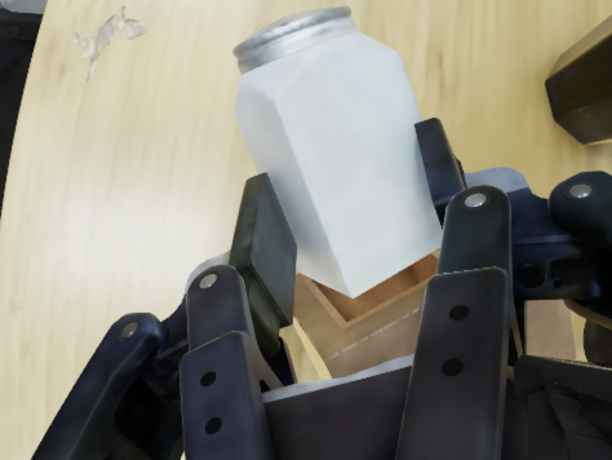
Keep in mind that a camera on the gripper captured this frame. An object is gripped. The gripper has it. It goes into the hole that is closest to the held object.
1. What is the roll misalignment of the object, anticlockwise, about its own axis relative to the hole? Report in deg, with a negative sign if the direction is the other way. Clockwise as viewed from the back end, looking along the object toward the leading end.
+9.2

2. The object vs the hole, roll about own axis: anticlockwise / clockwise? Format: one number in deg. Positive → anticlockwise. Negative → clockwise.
+9.2

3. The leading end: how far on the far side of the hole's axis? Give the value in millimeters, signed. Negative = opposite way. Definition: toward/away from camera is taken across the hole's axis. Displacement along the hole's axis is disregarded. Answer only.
-23.8

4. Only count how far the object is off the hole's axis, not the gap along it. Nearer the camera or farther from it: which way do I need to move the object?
Farther from it.

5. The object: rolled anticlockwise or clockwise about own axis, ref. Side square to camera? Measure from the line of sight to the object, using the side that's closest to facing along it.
anticlockwise

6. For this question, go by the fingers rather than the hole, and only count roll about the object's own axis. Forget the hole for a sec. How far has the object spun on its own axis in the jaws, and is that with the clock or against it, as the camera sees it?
34.0 degrees against the clock

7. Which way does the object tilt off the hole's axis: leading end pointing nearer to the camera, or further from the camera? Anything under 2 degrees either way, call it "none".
nearer

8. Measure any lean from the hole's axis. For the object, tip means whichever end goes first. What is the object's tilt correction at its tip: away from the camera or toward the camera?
The tip needs 6.8° away from the camera.
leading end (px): [376, 256]
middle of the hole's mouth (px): [376, 273]
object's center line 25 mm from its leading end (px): [344, 172]
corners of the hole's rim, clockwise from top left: [310, 279], [399, 232], [449, 266], [346, 322]
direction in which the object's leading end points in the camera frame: [0.33, 0.87, 0.36]
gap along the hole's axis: 18.1 mm
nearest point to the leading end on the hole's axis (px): [358, 225]
